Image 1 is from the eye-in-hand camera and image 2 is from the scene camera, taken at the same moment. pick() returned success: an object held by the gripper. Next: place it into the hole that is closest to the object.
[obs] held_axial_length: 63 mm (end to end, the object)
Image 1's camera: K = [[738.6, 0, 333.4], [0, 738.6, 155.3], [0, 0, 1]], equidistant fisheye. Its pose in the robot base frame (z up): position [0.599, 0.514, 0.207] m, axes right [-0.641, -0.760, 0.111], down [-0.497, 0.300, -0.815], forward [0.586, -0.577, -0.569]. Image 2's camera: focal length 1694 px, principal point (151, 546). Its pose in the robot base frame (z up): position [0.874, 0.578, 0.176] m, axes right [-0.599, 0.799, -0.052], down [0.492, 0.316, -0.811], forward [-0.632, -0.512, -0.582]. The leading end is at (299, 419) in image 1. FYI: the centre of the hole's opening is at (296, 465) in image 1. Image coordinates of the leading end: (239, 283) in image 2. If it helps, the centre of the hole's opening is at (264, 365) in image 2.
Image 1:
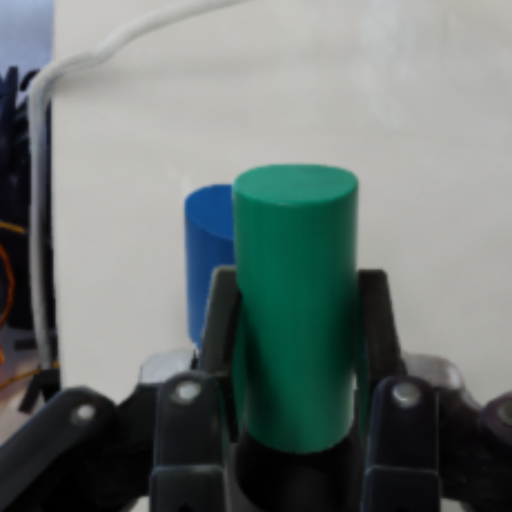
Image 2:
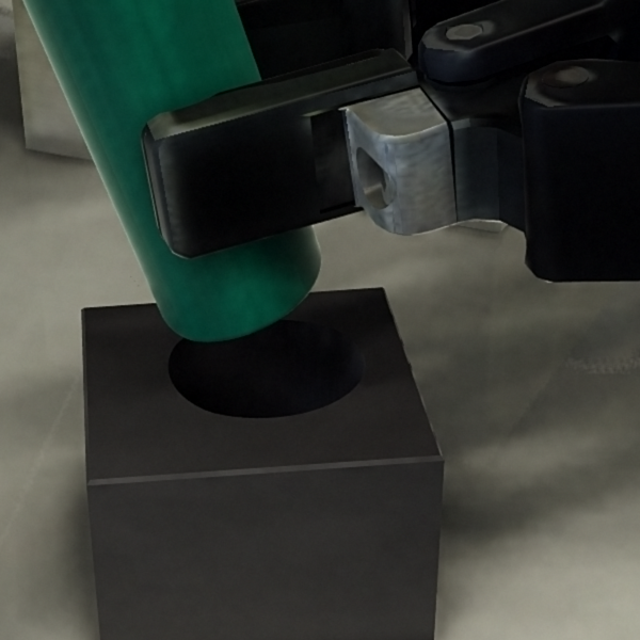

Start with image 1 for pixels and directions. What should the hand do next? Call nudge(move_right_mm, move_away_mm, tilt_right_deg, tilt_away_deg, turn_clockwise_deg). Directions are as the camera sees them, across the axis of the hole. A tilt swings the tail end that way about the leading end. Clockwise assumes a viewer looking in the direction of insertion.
nudge(0.8, -4.0, 7, -18, 0)
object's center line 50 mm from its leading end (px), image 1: (297, 236)
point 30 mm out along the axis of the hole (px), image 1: (306, 400)
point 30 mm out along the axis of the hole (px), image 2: (261, 195)
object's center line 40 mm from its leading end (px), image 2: (154, 71)
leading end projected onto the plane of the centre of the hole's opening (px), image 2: (241, 370)
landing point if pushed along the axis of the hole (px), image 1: (295, 452)
